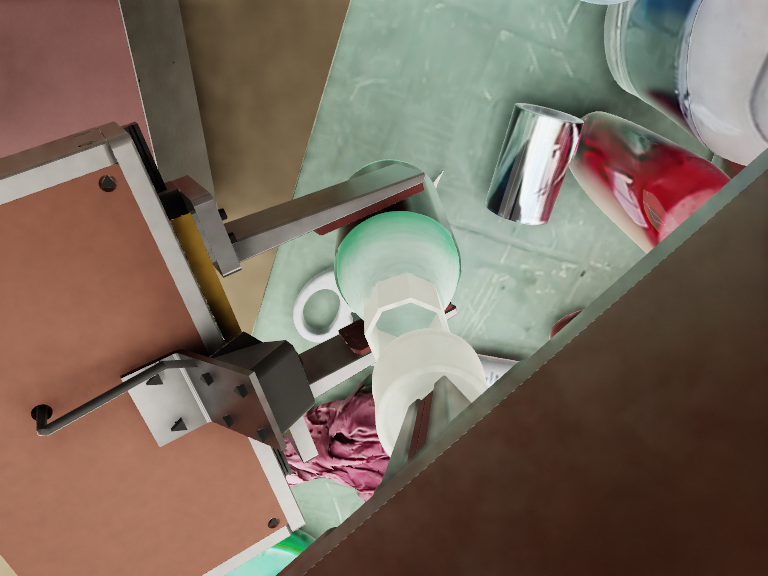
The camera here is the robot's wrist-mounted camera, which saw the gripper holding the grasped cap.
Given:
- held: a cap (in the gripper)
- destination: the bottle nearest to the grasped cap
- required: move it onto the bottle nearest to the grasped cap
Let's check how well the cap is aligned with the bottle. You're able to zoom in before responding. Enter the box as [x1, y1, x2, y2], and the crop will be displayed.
[290, 250, 500, 460]
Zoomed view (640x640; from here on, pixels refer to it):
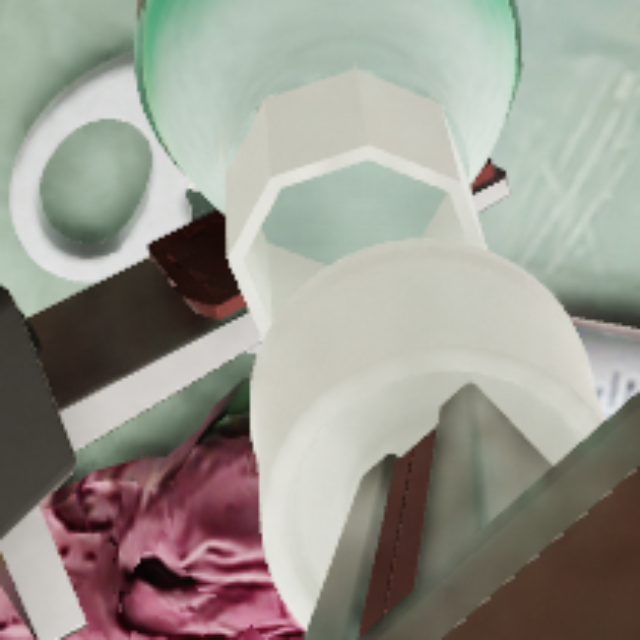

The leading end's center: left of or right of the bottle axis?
right

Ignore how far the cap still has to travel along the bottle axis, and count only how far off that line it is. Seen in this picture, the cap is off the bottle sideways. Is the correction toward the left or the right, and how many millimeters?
Toward the left, 3 mm

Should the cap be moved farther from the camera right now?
No

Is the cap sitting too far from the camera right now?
Yes

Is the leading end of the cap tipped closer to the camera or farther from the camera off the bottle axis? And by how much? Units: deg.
13° farther

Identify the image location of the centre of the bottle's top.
[359, 262]

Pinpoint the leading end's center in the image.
[419, 395]

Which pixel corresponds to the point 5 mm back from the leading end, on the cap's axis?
[423, 417]

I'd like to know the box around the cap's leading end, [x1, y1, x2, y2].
[249, 233, 587, 550]

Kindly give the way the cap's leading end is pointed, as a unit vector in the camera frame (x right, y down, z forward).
[-0.02, -0.24, 0.97]

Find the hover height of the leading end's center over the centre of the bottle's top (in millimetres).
16

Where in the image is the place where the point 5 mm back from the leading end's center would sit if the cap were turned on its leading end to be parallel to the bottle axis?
[424, 428]

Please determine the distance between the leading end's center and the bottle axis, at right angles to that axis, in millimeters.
6
